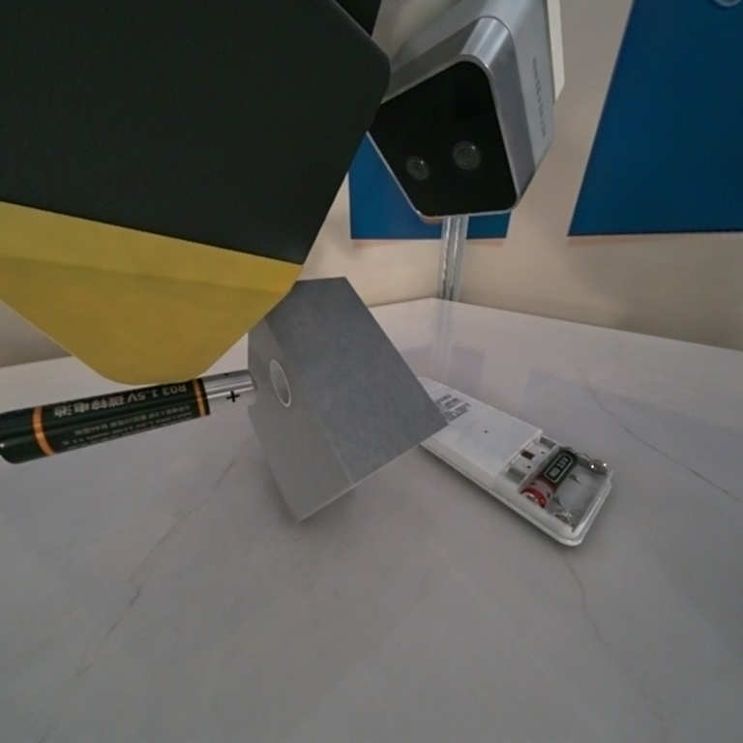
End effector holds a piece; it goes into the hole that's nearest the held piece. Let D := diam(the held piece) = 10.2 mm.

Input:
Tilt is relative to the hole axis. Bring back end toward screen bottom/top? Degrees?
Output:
Toward screen bottom, 5°
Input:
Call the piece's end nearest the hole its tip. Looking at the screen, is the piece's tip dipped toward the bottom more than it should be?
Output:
Yes
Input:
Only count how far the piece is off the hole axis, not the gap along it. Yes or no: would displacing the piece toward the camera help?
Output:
Yes
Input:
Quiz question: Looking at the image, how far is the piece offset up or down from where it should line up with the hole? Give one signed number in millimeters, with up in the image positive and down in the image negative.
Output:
+1.5 mm
